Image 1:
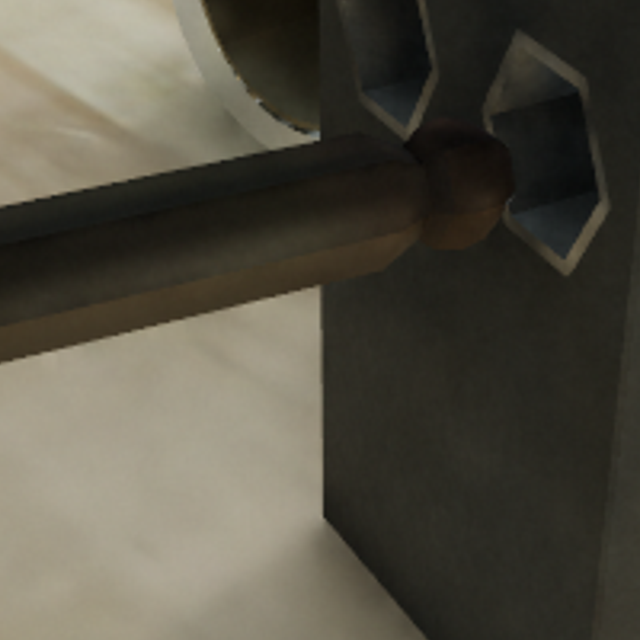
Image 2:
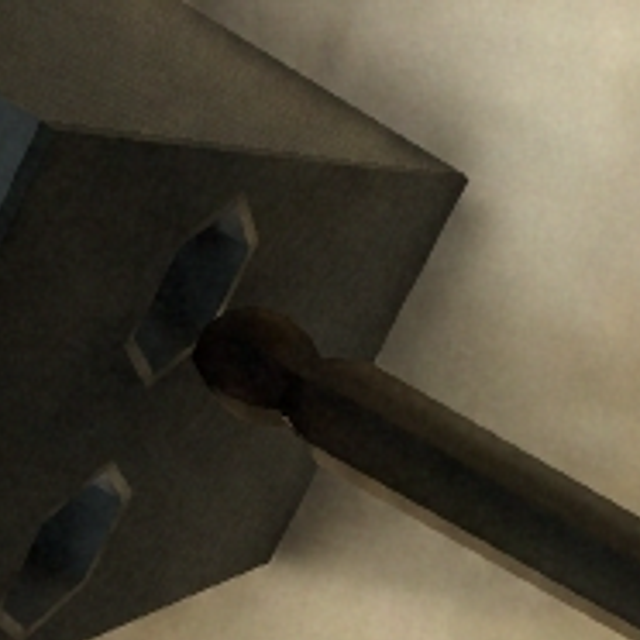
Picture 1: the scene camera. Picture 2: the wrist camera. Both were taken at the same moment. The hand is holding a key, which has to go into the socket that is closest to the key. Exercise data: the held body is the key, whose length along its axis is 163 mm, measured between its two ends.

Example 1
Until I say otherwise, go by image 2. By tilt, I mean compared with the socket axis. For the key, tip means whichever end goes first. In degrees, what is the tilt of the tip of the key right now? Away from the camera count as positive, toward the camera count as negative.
+3.8°
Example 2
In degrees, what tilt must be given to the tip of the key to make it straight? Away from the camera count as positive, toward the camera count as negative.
-3.8°
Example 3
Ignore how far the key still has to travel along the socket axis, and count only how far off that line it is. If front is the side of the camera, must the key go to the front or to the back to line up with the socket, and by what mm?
To the front, 3.2 mm.
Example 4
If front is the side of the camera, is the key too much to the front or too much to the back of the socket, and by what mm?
Too much to the back, 3.2 mm.
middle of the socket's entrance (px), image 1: (543, 155)
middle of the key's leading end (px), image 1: (495, 174)
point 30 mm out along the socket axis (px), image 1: (170, 258)
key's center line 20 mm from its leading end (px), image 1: (259, 226)
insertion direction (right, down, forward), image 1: [0.87, -0.29, 0.41]
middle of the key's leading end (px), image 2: (214, 340)
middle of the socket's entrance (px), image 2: (194, 291)
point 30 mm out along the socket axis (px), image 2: (553, 499)
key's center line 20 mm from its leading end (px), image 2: (447, 475)
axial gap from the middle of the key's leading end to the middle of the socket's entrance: 2.0 mm
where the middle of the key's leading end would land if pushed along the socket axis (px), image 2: (189, 325)
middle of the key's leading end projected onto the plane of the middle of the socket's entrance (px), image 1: (518, 167)
